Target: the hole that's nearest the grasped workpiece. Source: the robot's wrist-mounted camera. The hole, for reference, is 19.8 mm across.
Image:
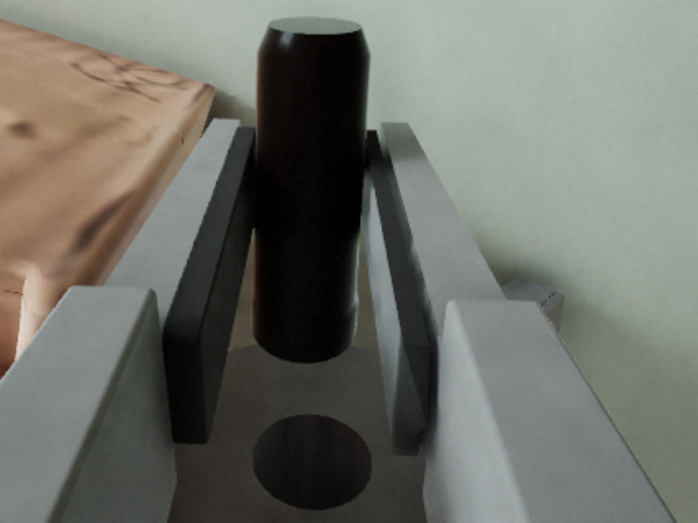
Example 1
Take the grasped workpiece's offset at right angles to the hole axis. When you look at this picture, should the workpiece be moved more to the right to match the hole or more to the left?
right
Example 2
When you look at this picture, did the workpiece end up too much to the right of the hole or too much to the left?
left
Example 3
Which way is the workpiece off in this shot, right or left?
It's off to the left.
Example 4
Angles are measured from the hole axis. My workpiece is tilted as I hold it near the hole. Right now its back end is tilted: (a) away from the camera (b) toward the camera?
b
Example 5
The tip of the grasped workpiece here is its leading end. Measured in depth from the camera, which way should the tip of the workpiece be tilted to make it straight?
Toward the camera
